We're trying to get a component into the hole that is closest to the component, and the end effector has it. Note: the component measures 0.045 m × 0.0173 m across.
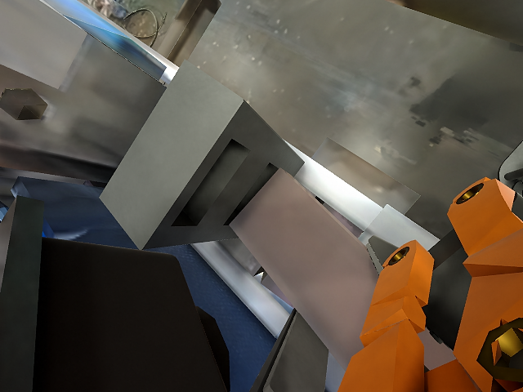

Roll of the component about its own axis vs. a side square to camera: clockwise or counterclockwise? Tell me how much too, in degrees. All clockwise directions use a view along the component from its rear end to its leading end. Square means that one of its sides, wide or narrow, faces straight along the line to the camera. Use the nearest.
Counterclockwise, 14°
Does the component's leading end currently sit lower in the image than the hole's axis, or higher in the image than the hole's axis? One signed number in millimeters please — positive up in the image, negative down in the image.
1.9
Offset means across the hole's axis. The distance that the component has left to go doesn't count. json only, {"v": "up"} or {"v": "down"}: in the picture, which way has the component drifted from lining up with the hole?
{"v": "up"}
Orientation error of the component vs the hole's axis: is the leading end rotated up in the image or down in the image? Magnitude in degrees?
Up, 6°
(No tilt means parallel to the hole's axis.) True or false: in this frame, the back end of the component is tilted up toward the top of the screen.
False
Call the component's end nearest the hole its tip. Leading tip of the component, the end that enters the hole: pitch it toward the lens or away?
Toward the lens
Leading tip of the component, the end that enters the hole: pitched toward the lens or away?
Away
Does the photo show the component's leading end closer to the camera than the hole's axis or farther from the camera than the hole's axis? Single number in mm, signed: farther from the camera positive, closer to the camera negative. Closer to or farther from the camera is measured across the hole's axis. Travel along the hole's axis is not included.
0.1
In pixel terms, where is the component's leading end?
[260, 198]
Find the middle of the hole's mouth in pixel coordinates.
[252, 196]
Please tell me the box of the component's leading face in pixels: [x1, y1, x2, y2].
[228, 167, 290, 225]
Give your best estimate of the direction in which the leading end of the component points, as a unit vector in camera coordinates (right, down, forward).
[-0.62, -0.67, 0.40]
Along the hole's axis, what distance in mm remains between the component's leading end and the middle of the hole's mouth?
5.0 mm
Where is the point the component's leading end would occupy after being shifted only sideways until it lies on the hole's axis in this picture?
[257, 201]
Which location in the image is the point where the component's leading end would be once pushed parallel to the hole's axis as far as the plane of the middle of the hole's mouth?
[254, 194]
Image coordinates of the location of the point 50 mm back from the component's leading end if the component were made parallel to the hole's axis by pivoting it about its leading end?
[326, 256]
